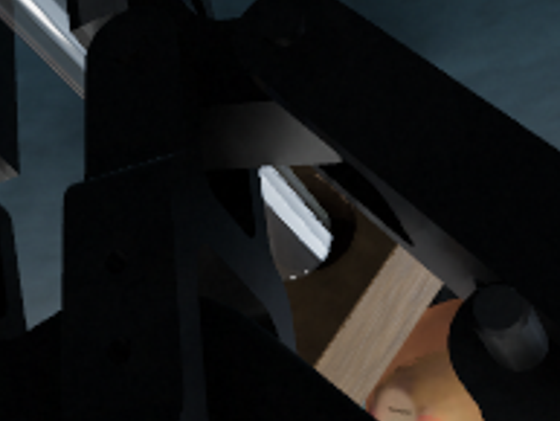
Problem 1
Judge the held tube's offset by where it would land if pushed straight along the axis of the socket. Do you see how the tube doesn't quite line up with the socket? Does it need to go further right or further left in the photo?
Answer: It needs to go further right.

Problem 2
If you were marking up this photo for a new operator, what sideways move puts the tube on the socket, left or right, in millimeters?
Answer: Right, 1.7 mm

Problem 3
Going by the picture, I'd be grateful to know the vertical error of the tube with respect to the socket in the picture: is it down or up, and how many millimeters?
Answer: Down, 7.3 mm

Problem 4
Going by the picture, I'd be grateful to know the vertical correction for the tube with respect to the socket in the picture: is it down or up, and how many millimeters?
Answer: Up, 7.3 mm

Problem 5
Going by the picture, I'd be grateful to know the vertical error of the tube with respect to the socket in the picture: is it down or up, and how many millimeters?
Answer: Down, 7.3 mm
